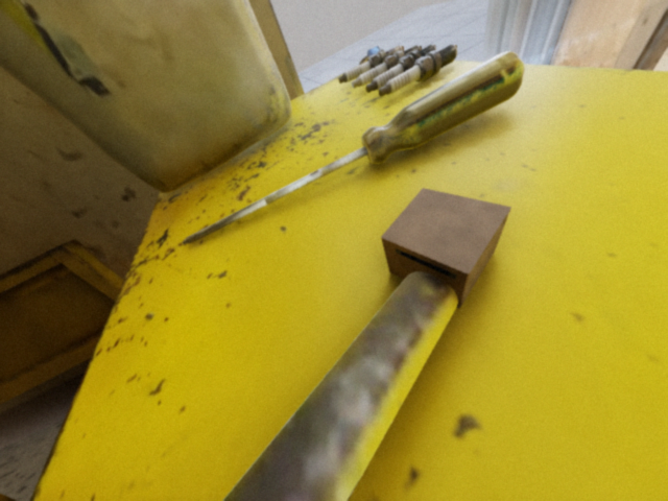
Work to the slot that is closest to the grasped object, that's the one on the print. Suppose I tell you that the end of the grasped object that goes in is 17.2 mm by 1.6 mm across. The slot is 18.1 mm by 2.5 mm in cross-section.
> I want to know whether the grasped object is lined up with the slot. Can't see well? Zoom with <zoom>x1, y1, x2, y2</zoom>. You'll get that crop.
<zoom>280, 211, 570, 501</zoom>
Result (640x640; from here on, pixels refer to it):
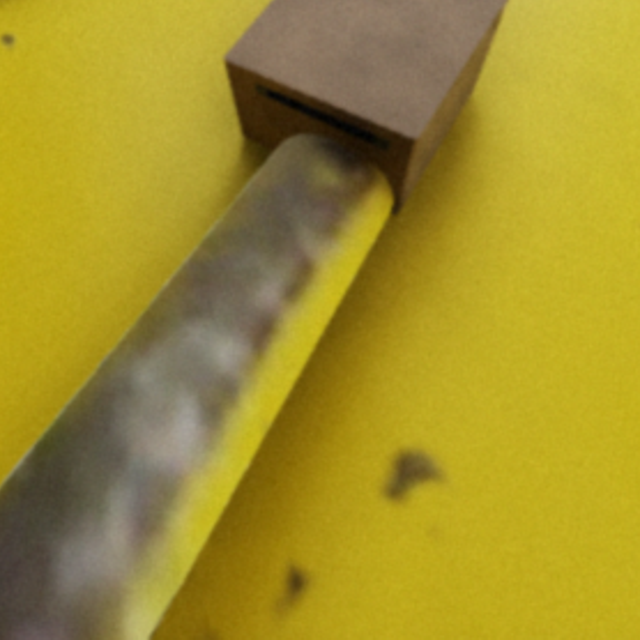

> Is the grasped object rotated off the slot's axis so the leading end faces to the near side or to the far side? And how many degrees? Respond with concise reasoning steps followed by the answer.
If it were straight, the grasped object would be seen about 63° from end-on
It's seen about 48° from end-on
Its back end leans 63 - 48 = 15° to the near side, so its leading end points to the far side
=> far side, 15°

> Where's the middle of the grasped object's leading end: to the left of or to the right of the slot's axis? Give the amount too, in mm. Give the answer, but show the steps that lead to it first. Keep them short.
Leading end at (349, 152), slot at (316, 114)
Gap along the axis ≈ 2.2 mm
Pushed straight in, it lands at (356, 142)
Its miss has a component of 48.8 px right
Scale that way ≈ 6.88 px/mm
Offset = 48.8 / 6.88 = 7.1 mm
=> right, 7.1 mm

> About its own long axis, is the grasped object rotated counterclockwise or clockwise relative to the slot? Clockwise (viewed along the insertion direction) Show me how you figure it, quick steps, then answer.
Across its leading end, its midline runs from (312, 131) to (388, 175)
Matched to the slot, that would run from (311, 136) to (391, 170)
So it's rolled about 11° clockwise
=> clockwise
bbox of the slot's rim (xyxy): [265, 88, 374, 143]
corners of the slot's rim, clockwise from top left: (265, 88), (374, 135), (373, 143), (267, 96)
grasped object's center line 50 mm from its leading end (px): (137, 452)
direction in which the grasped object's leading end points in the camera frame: [0.67, -0.54, 0.50]
